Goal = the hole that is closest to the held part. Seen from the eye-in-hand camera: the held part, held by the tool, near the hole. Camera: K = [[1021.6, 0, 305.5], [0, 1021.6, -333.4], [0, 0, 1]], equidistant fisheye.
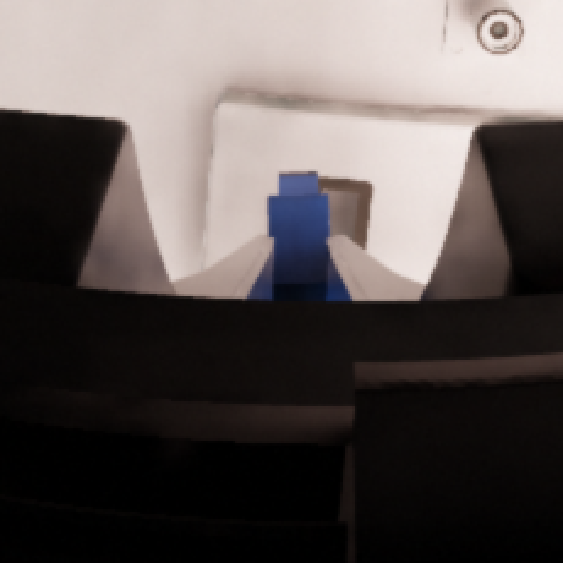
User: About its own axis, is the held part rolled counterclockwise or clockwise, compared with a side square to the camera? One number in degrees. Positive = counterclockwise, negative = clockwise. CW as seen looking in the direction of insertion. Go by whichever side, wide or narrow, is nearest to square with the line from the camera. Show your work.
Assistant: Across its leading end, its midline runs from [280, 217] to [319, 216]
Square to the camera, that would run from [280, 216] to [319, 216]
So it's rolled about 2° counterclockwise
Final answer: +2

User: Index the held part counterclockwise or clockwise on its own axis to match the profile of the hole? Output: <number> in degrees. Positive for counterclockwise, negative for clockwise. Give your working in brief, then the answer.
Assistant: Across its leading end, its midline runs from [280, 217] to [319, 216]
Matched to the hole, that would run from [280, 215] to [319, 217]
So it's rolled about 7° counterclockwise
Final answer: -7

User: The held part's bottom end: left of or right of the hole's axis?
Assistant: left

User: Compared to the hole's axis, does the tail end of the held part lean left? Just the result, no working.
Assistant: no

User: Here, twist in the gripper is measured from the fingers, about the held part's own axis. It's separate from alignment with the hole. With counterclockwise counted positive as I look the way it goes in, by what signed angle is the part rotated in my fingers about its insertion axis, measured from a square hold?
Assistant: 3°

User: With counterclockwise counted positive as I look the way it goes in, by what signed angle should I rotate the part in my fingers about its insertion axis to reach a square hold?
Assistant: -3°

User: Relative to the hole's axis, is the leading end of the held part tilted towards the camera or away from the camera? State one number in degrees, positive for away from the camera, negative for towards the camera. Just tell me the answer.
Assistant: -11

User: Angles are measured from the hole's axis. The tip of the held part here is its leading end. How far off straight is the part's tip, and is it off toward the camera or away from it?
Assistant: 11°, toward the camera

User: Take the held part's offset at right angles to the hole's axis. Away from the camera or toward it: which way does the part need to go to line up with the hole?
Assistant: away

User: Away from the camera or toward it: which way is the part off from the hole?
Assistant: toward

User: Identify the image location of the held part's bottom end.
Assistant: [300, 216]

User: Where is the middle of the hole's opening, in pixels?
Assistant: [334, 236]

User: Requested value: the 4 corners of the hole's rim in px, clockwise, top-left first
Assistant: [319, 188], [359, 192], [349, 281], [310, 277]

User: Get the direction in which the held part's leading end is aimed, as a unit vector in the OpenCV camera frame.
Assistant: [-0.01, -0.04, 1.00]

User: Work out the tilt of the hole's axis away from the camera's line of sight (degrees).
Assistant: 23°

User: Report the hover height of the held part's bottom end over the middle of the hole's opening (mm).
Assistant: 21.0 mm

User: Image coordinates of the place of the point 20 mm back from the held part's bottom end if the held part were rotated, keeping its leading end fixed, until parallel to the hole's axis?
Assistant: [287, 262]

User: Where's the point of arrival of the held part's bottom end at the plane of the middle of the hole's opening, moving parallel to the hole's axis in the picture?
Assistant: [310, 177]
